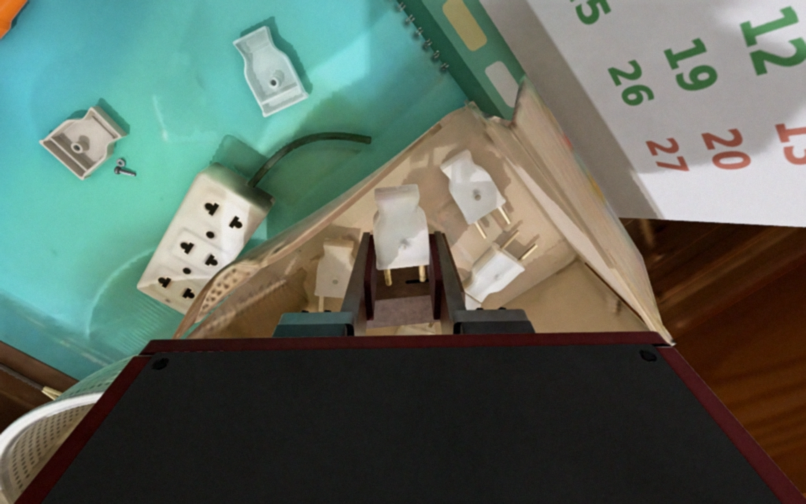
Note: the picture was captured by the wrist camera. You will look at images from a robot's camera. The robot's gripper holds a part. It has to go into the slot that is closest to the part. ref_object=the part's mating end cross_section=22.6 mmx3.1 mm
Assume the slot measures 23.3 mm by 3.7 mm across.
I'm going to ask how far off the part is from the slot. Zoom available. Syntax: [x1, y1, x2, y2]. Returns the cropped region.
[320, 140, 490, 310]
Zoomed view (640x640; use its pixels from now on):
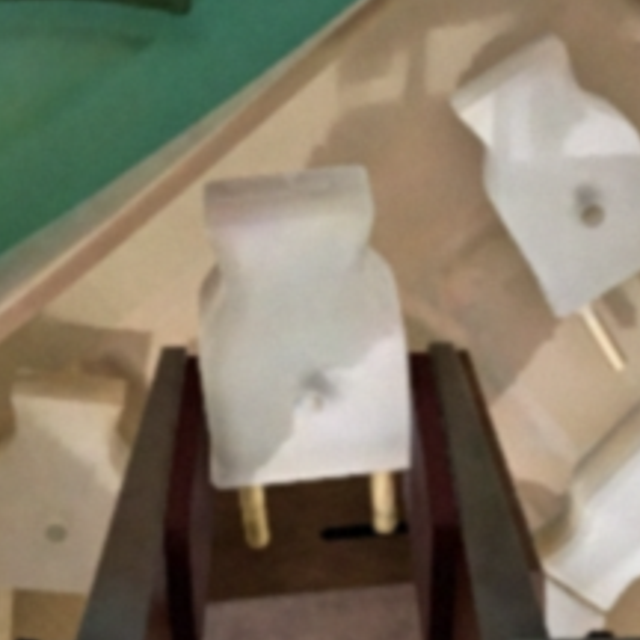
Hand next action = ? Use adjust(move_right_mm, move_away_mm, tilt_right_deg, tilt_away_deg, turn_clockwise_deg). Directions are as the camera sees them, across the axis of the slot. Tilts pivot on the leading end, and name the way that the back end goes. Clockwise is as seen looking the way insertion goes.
adjust(11.2, 2.8, 0, 14, 0)
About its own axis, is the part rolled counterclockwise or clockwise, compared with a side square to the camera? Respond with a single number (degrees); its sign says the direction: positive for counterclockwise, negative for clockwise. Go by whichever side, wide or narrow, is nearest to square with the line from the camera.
-1
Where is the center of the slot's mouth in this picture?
(394, 527)
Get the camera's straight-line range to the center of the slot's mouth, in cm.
21.2 cm
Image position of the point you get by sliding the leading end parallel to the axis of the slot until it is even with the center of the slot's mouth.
(322, 543)
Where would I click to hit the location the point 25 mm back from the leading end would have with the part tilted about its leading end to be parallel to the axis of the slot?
(307, 387)
